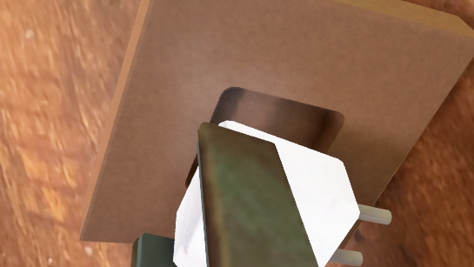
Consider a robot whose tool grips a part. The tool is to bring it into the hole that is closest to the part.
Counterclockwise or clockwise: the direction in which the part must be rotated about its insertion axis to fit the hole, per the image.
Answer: counterclockwise
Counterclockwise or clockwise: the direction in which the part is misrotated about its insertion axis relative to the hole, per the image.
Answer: clockwise
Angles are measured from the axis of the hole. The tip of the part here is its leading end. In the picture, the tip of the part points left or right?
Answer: right
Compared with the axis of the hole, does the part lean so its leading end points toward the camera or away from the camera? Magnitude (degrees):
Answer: away, 6°
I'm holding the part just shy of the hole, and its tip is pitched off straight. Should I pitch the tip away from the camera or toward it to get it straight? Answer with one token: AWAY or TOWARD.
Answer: TOWARD
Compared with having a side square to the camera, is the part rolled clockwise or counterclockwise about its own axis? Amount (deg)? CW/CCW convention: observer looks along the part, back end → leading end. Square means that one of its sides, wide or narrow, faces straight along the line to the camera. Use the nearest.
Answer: clockwise, 27°
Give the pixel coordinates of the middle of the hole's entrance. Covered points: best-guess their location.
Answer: (264,152)
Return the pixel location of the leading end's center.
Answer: (258,188)
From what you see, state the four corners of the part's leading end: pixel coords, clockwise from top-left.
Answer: (221,116), (349,153), (289,248), (172,220)
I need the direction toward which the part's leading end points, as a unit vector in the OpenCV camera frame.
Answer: [-0.06, -0.48, 0.88]
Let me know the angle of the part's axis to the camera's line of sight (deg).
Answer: 45°
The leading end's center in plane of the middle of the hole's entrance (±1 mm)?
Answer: no
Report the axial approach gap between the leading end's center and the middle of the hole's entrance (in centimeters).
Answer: 1.43 cm
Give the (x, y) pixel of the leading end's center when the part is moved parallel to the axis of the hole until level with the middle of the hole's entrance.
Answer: (249,156)
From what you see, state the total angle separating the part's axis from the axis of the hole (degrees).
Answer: 9°
